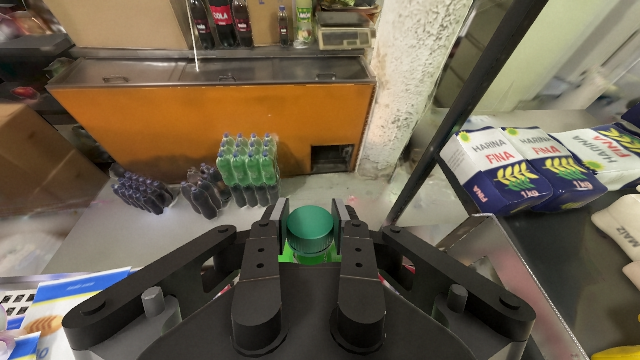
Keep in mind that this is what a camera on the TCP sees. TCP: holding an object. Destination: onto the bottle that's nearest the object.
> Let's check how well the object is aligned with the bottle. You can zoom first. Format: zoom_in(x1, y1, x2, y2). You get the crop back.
zoom_in(260, 200, 360, 300)
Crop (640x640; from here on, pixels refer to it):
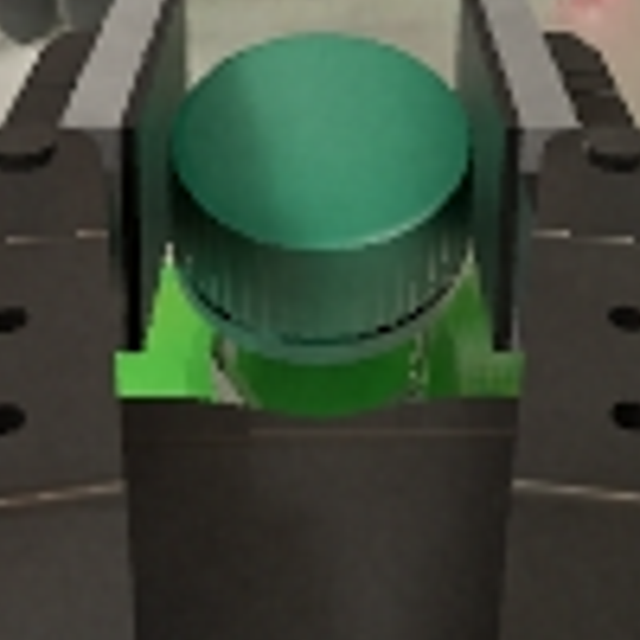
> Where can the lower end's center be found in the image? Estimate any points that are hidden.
(320, 237)
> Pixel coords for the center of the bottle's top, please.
(324, 324)
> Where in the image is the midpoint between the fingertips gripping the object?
(323, 92)
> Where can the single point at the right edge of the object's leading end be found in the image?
(467, 238)
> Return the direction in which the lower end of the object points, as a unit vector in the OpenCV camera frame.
[-0.03, 0.82, 0.57]
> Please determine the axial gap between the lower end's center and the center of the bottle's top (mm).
14.4
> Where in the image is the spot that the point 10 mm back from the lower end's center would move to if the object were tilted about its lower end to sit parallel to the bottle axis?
(321, 194)
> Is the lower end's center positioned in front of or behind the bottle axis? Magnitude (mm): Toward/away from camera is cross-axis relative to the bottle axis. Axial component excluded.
3.7 mm behind
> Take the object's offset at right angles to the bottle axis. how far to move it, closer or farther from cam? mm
closer, 3.7 mm
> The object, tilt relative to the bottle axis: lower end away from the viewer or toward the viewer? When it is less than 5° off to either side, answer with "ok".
toward
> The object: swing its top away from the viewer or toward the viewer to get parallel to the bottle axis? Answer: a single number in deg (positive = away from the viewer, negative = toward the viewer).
-16
